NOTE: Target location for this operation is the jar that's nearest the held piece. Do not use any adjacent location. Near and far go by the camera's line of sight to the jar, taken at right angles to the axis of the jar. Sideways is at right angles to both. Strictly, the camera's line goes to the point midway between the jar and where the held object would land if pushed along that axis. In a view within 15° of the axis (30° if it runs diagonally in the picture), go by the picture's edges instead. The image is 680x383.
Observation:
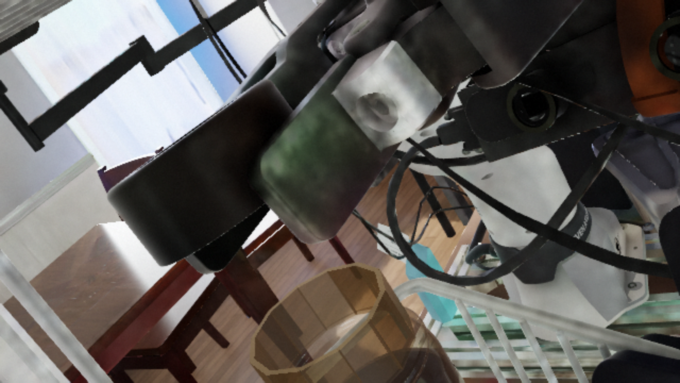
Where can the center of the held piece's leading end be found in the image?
(240, 204)
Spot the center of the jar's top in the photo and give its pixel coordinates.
(315, 314)
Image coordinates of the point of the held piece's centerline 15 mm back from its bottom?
(199, 151)
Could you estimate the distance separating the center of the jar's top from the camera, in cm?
17.6 cm
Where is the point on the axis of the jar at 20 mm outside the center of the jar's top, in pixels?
(272, 252)
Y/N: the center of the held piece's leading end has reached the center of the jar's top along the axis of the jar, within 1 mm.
no
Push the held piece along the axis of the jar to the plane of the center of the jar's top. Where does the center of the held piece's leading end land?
(315, 314)
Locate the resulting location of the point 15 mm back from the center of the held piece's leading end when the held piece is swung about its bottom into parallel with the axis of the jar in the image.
(203, 150)
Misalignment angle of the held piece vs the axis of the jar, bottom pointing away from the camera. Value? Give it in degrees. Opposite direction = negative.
-10
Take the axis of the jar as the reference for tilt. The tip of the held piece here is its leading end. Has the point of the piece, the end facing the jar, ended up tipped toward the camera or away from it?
Toward the camera
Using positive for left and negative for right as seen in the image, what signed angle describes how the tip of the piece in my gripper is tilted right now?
-3°
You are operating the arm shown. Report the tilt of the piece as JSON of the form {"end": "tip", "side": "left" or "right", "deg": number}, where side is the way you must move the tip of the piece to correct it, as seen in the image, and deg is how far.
{"end": "tip", "side": "left", "deg": 3}
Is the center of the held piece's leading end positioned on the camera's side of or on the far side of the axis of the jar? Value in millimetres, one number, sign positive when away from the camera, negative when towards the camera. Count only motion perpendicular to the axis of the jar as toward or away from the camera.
0.0
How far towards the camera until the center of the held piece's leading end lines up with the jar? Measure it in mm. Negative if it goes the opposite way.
0.0
